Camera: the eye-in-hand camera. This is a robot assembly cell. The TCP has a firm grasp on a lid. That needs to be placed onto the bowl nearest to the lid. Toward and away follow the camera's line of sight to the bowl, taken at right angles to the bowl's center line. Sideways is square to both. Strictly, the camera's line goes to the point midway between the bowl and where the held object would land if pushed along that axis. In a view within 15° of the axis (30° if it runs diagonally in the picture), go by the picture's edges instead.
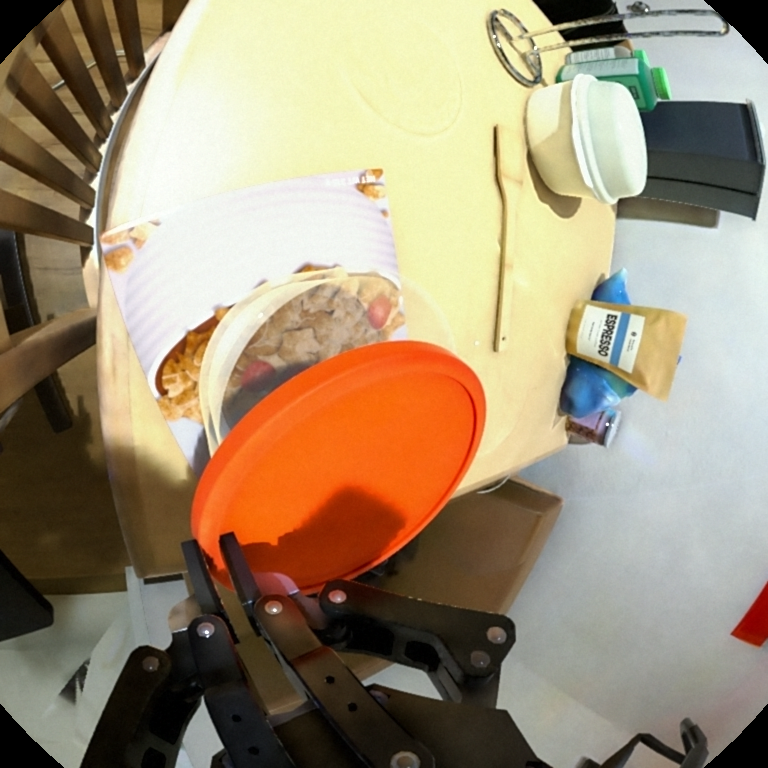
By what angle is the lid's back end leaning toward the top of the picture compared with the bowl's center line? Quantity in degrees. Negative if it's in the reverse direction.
-8.8

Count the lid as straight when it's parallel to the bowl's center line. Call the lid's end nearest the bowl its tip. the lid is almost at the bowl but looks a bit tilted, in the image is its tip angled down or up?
its tip is angled up.

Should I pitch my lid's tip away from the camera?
Yes.

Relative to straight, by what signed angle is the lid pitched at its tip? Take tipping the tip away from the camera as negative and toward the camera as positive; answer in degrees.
+9.4°

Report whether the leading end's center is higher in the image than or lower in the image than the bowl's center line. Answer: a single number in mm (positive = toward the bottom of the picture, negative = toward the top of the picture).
29.3
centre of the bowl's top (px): [359, 419]
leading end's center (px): [357, 492]
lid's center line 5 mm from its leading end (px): [363, 499]
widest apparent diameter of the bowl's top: 290 px
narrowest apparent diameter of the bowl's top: 228 px
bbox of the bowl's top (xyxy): [209, 267, 459, 538]
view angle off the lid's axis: 59.7°
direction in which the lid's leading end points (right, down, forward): [-0.58, -0.50, 0.65]
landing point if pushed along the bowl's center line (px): [337, 473]
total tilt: 12.9°
